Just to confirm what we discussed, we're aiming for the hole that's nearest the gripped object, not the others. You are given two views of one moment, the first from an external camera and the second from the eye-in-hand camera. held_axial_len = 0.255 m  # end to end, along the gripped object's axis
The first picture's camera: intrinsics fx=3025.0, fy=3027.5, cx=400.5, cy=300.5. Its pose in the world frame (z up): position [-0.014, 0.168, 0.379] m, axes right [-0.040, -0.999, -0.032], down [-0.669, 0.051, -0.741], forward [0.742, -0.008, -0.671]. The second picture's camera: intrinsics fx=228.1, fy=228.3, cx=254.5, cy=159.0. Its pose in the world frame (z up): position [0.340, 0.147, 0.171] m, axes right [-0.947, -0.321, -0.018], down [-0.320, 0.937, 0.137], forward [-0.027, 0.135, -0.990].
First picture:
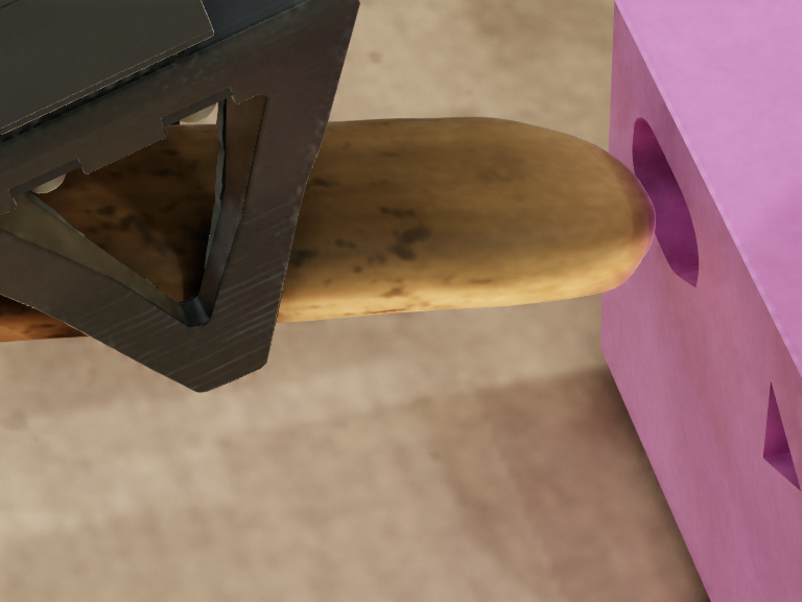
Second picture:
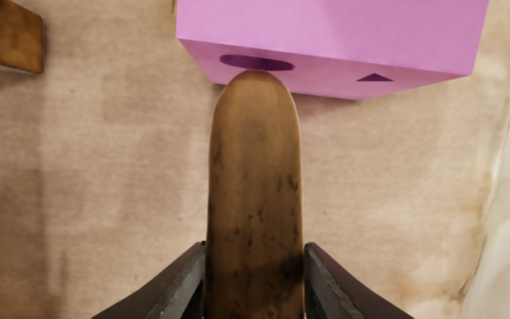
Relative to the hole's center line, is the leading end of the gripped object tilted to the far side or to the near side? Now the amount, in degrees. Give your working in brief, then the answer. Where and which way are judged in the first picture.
If it were straight, the gripped object would be seen about 75° from end-on
It's seen about 61° from end-on
Its rear end leans 75 - 61 = 14° to the near side, so its leading end points to the far side
So: far side, 14°
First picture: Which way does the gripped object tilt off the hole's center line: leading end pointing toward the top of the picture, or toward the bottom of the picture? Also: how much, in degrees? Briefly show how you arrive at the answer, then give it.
Leading end at (646, 210)
50 mm back along its center line: (355, 226)
If it were straight, that would be at (339, 271)
The difference has a component of 39.9 px toward the top of the picture
At about 6.53 px/mm, that's 39.9 / 6.53 = 6.1 mm
Its rear end leans asin(6.1 / 50) = 7° that way, so its leading end points toward the bottom of the picture
So: down, 7°
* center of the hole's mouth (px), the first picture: (664, 206)
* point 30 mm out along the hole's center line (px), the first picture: (482, 242)
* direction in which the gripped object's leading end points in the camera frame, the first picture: [0.91, -0.06, 0.40]
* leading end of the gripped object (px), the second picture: (256, 71)
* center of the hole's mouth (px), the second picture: (257, 64)
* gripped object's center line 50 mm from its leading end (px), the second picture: (254, 187)
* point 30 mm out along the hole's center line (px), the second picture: (249, 133)
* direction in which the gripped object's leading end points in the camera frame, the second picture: [0.01, -0.99, 0.12]
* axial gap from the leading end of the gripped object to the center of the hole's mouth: 3.0 mm
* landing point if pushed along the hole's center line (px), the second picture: (257, 64)
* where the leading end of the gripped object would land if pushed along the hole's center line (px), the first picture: (664, 206)
